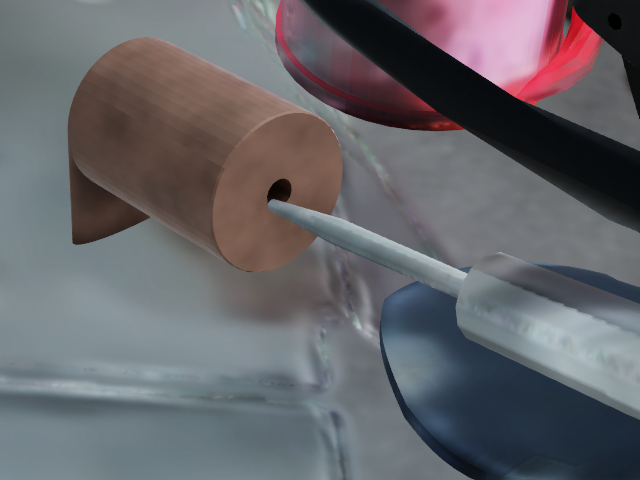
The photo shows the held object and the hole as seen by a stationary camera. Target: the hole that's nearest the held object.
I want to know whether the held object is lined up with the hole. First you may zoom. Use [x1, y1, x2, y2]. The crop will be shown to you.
[220, 100, 360, 240]
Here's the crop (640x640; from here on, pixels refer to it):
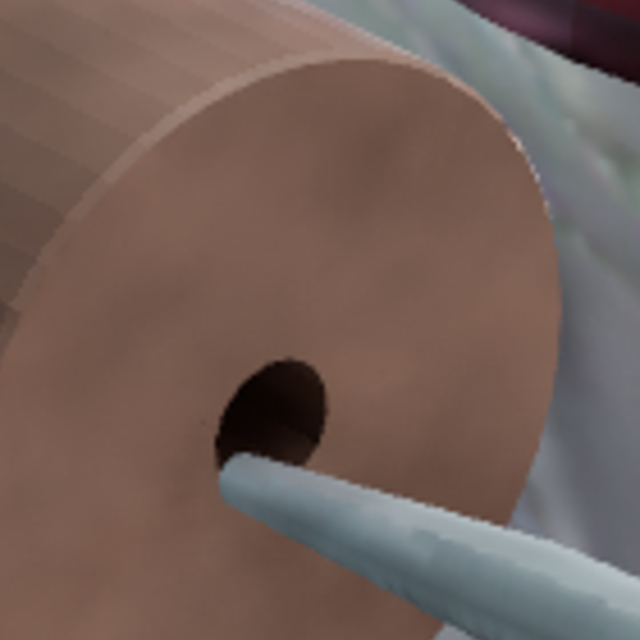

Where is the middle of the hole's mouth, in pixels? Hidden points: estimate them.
(271, 427)

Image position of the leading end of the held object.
(240, 479)

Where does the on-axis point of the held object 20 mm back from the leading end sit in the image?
(490, 585)

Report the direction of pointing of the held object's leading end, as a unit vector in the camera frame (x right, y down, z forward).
[-0.64, -0.28, 0.72]

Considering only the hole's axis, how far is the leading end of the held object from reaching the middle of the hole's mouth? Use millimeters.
1.9 mm

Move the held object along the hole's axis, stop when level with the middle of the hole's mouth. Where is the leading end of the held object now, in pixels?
(217, 466)

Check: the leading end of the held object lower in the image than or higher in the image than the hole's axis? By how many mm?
lower, 3.1 mm

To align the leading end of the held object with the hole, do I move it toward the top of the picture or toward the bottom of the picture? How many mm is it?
up, 3.1 mm

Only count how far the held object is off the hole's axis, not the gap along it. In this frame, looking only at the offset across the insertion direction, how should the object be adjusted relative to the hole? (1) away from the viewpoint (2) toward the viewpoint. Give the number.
1

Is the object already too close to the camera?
Yes

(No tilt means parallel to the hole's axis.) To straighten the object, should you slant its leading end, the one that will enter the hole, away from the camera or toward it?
toward

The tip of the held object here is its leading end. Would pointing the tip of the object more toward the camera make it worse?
No

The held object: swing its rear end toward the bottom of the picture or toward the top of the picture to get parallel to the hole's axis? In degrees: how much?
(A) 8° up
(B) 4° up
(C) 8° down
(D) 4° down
D

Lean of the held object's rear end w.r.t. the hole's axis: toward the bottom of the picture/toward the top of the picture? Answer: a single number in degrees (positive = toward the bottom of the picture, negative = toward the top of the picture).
-4
